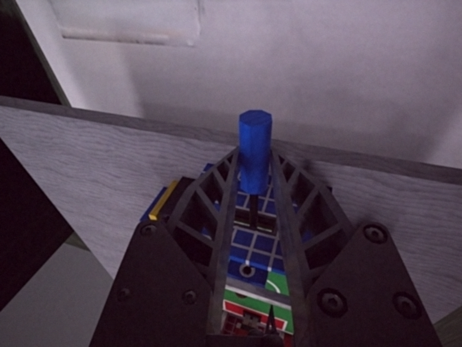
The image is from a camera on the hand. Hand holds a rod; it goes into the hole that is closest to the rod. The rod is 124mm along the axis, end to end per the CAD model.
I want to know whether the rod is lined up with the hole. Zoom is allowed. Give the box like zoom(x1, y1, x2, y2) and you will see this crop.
zoom(210, 220, 310, 320)
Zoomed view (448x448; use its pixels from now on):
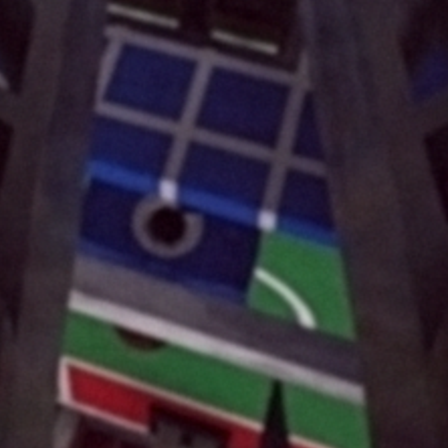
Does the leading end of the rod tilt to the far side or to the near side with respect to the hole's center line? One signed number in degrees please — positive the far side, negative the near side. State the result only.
-1
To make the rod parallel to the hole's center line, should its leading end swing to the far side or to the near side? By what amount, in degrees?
1° to the far side
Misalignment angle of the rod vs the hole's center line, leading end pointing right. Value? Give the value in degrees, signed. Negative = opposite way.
1
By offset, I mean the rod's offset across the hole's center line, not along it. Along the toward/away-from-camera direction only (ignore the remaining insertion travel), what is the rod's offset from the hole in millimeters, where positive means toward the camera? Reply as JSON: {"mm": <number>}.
{"mm": 1.8}
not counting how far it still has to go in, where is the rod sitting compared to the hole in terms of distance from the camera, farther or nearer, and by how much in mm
nearer, 1.8 mm
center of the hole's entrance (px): (167, 222)
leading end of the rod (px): (191, 207)
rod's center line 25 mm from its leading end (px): (193, 123)
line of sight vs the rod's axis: 29°
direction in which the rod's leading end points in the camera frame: [0.05, 0.75, 0.66]
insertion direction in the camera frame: [0.04, 0.73, 0.68]
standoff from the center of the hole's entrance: 9.3 mm
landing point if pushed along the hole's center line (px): (190, 234)
